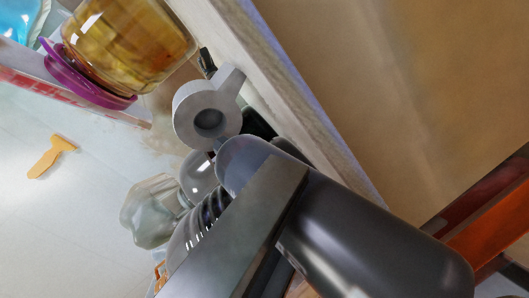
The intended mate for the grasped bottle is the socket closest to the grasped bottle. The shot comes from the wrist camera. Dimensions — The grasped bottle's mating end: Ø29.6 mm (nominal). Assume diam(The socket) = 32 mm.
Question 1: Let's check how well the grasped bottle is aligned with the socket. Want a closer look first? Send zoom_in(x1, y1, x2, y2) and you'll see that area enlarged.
zoom_in(150, 80, 280, 210)
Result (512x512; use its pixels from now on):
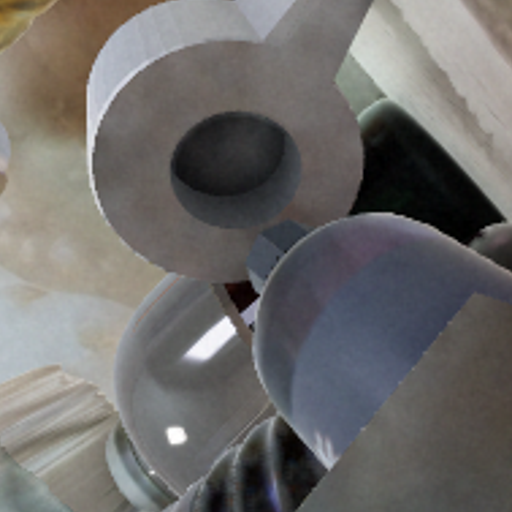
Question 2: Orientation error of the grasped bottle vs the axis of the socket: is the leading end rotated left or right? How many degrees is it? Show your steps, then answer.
Leading end at (284, 258)
30 mm back along its center line: (352, 313)
If it were straight, that would be at (317, 332)
The difference has a component of 39.5 px right
At about 4.75 px/mm, that's 39.5 / 4.75 = 8.3 mm
Its back end leans asin(8.3 / 30) = 16° that way, so its leading end points left
Answer: 16 deg left
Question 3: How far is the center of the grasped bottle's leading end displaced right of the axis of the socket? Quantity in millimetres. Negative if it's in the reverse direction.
2.0
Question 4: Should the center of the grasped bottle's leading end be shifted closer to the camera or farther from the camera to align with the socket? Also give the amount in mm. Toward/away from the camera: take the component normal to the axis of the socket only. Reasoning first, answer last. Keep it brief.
Leading end at (284, 258), socket at (238, 173)
Gap along the axis ≈ 19.3 mm
Pushed straight in, it lands at (268, 220)
Its miss has a component of 55.1 px farther from the camera
Scale that way ≈ 3.47 px/mm
Offset = 55.1 / 3.47 = 15.9 mm
Answer: 15.9 mm closer
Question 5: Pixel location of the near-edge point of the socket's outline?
(213, 115)
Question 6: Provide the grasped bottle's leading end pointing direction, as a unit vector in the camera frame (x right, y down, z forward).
[-0.65, -0.41, 0.64]
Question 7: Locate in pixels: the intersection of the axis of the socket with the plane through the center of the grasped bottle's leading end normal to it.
(254, 209)
